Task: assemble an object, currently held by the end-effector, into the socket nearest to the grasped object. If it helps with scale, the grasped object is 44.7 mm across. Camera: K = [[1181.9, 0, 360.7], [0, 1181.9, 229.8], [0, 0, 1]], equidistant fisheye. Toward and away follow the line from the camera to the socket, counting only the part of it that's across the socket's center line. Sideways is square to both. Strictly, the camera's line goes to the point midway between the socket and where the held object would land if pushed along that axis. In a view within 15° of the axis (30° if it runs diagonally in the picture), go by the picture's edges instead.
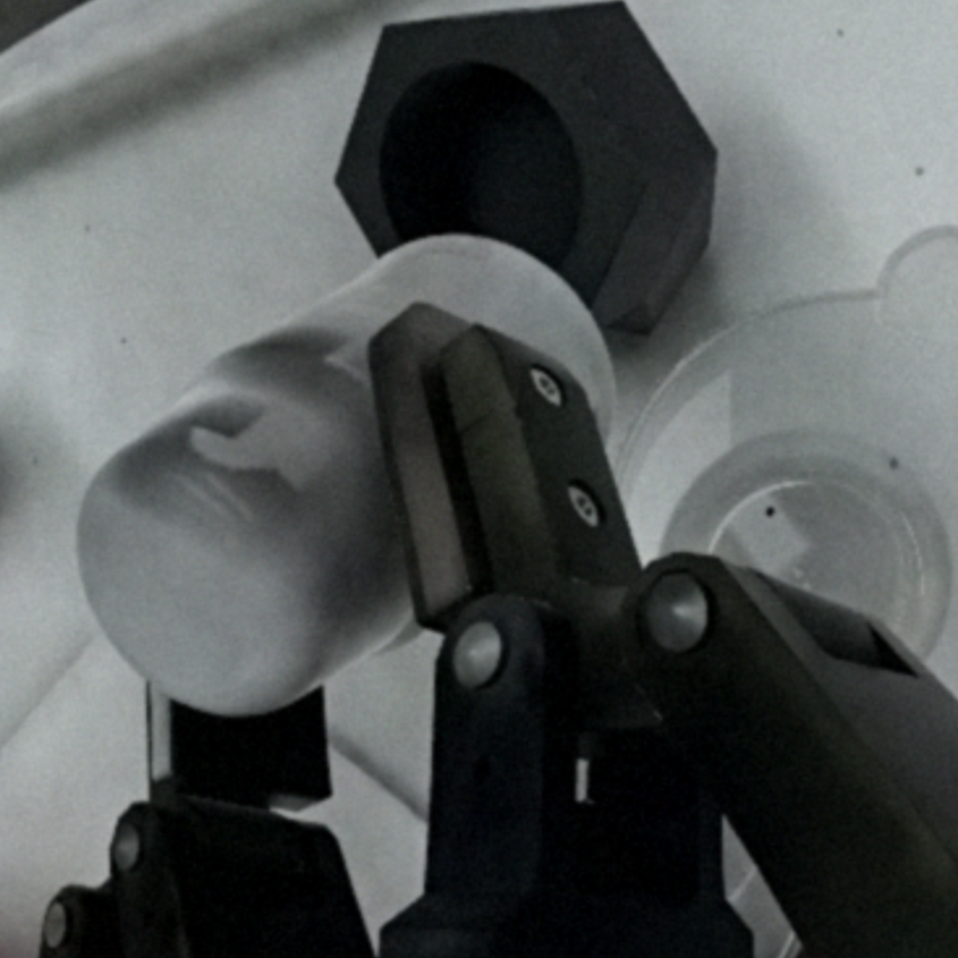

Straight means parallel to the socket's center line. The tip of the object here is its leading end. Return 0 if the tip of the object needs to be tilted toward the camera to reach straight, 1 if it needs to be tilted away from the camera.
0
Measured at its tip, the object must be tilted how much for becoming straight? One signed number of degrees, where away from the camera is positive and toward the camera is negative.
-10°
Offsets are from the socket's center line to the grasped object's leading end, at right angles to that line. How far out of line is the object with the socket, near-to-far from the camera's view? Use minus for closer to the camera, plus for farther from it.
-18 mm
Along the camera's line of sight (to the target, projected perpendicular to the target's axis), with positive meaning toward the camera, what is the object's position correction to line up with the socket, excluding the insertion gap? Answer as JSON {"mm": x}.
{"mm": -18}
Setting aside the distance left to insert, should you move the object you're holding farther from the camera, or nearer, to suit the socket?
Farther
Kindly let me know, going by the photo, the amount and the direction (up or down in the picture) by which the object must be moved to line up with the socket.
Up, 30 mm
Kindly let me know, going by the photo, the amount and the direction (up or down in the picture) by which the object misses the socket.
Down, 30 mm
